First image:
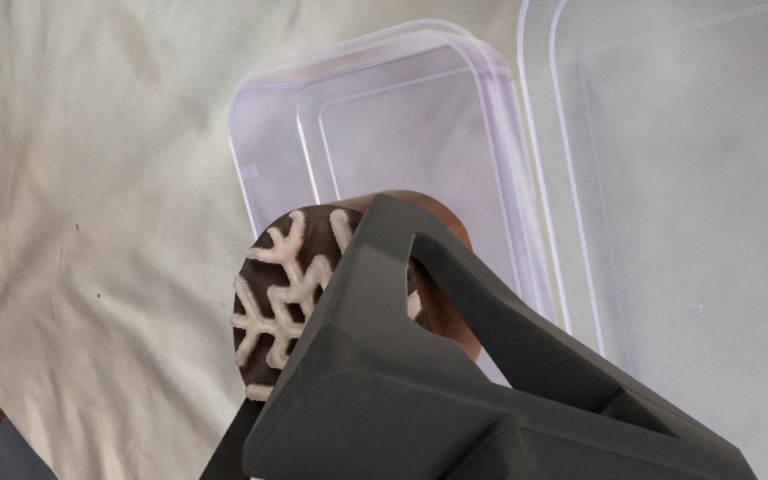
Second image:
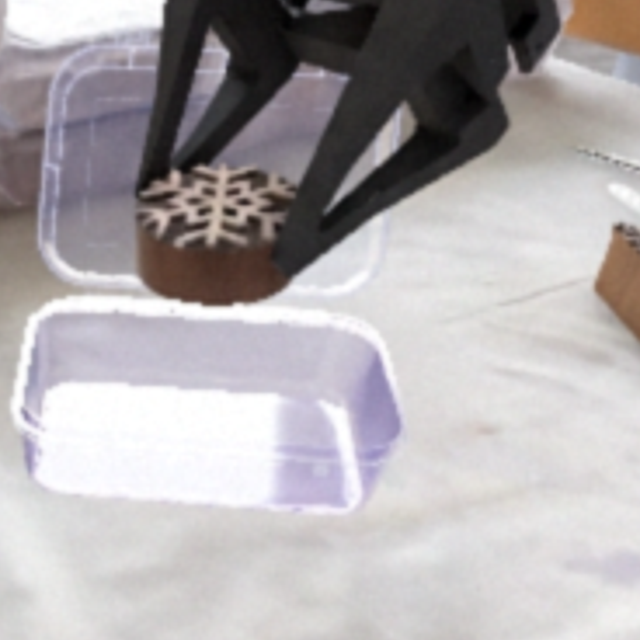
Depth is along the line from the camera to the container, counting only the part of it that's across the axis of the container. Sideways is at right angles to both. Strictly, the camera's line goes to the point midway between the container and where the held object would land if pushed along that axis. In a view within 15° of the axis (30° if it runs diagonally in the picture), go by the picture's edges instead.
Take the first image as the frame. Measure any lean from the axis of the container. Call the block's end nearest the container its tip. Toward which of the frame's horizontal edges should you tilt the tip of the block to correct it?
Toward the top edge
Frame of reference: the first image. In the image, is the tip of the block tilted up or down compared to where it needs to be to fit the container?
down
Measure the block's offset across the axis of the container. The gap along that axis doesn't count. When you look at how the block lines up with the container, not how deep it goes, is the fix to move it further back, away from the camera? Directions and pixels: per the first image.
Yes
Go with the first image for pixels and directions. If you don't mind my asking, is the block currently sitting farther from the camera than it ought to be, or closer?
closer
